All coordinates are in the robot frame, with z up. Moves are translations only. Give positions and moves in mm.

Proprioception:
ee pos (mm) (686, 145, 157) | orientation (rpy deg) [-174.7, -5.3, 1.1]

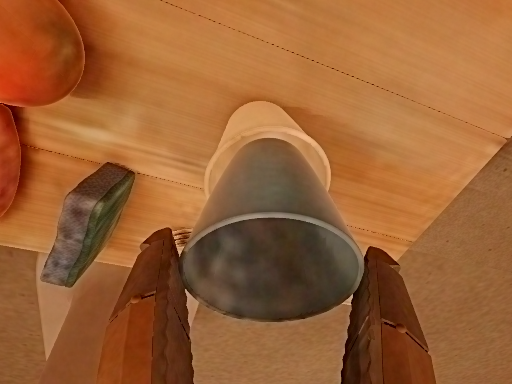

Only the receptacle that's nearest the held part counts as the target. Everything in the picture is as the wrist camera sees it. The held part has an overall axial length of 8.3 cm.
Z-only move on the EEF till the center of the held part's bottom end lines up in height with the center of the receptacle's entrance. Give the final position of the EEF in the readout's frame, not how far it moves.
(686, 145, 153)
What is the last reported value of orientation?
[-174.7, -5.3, 1.1]
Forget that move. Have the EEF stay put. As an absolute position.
(686, 145, 157)
